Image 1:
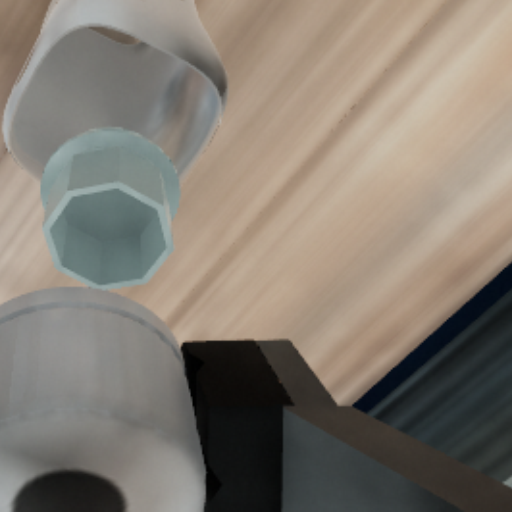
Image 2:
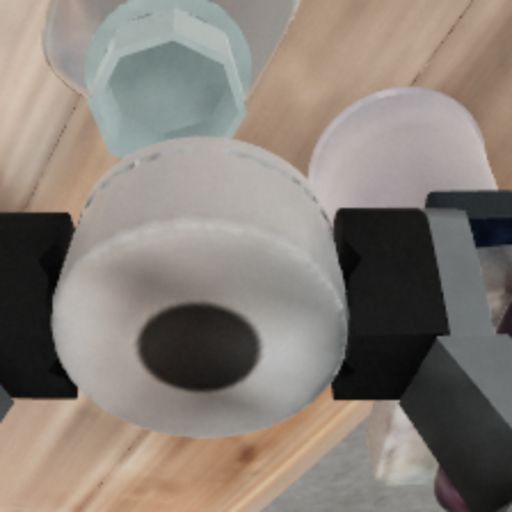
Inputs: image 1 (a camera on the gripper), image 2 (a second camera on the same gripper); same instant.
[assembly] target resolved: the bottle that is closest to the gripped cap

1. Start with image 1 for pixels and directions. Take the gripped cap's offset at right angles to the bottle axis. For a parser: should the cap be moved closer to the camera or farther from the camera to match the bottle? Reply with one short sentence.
It should be moved farther from the camera.

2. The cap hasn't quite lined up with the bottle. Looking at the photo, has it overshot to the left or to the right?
It has overshot to the left.

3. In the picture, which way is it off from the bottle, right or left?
left

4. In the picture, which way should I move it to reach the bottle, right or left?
right

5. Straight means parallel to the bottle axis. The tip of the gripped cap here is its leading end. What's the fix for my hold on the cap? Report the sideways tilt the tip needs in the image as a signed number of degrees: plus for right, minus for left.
4.3°

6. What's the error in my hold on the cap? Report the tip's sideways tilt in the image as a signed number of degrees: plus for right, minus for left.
-4.3°

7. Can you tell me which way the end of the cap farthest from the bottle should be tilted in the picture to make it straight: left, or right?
Left
